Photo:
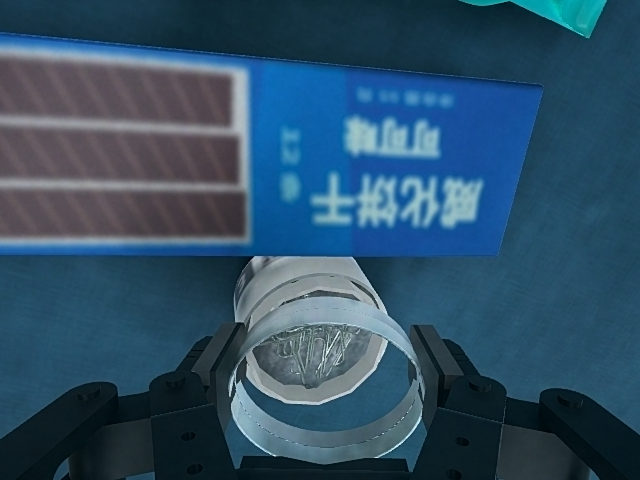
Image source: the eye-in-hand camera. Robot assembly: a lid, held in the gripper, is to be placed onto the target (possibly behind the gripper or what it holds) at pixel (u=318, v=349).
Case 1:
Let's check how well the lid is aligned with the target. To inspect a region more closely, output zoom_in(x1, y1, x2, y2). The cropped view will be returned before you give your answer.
zoom_in(130, 190, 410, 470)
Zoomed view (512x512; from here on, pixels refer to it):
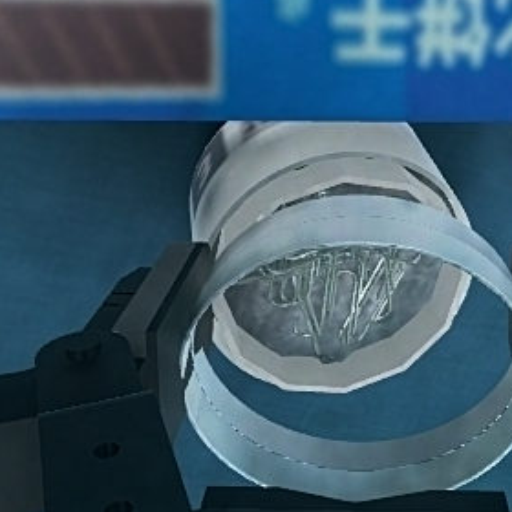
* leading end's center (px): [359, 329]
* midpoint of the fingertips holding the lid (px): [360, 297]
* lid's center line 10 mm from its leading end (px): [359, 372]
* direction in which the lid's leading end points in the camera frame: [0.02, -0.45, 0.89]
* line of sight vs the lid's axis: 43 degrees
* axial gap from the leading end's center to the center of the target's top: 14.8 mm
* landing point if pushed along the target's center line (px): [341, 279]

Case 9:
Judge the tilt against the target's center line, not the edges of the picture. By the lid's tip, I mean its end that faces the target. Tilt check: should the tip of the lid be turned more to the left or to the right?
left

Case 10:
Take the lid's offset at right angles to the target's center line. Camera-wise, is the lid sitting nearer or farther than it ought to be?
nearer

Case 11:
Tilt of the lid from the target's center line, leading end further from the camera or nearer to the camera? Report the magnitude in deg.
0 degrees
